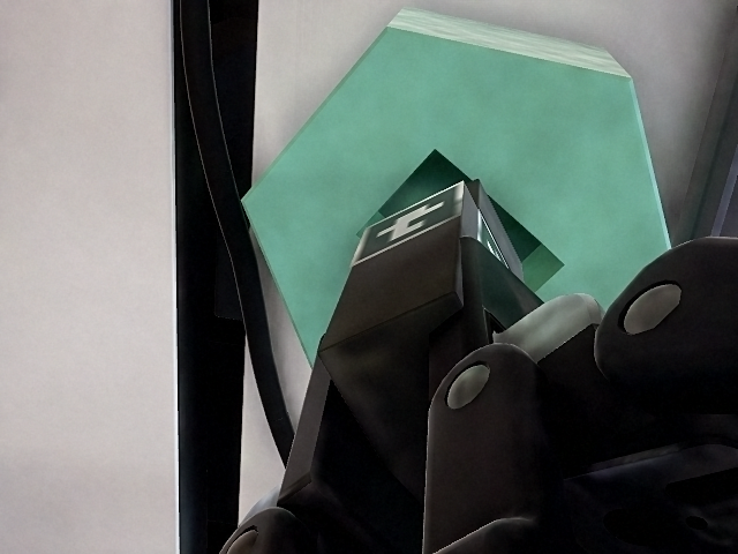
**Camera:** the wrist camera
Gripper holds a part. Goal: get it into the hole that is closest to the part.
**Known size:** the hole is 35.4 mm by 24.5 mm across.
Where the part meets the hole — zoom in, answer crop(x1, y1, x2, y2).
crop(270, 90, 620, 440)
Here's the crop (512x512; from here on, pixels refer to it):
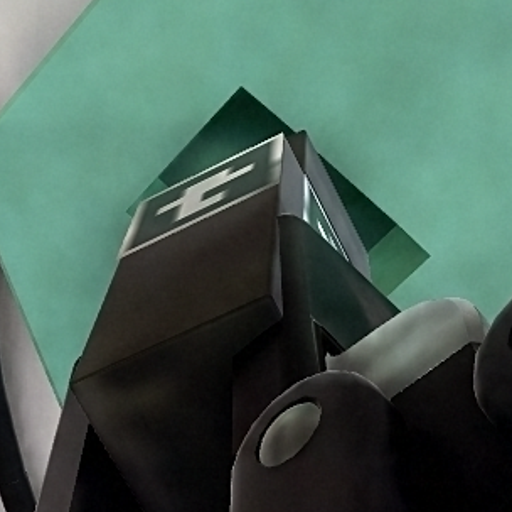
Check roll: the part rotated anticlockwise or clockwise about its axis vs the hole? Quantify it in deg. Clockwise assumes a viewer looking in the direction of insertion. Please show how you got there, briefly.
Across its leading end, its midline runs from [208, 252] to [337, 193]
Matched to the hole, that would run from [223, 271] to [322, 172]
So it's rolled about 21° clockwise
=> 21° clockwise
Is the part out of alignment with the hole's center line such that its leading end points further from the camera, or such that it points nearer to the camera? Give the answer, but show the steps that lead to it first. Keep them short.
If it were straight, the part would be seen about 21° from end-on
It's seen about 19° from end-on
Its rear end leans 21 - 19 = 2° nearer to the camera, so its leading end points further from the camera
=> Further
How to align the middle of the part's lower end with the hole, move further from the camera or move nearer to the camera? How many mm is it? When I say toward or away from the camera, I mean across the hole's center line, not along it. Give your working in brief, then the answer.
Leading end at [271, 223], hole at [276, 233]
Gap along the axis ≈ 2.9 mm
Pushed straight in, it lands at [272, 215]
Its miss has a component of 17.3 px nearer to the camera
Scale that way ≈ 6.79 px/mm
Offset = 17.3 / 6.79 = 2.5 mm
=> 2.5 mm further
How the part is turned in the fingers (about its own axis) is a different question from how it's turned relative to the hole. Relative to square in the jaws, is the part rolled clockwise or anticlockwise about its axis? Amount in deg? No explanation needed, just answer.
14° clockwise
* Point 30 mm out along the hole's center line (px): [270, 328]
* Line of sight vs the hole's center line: 21°
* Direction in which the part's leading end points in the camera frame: [0.13, -0.37, 0.92]
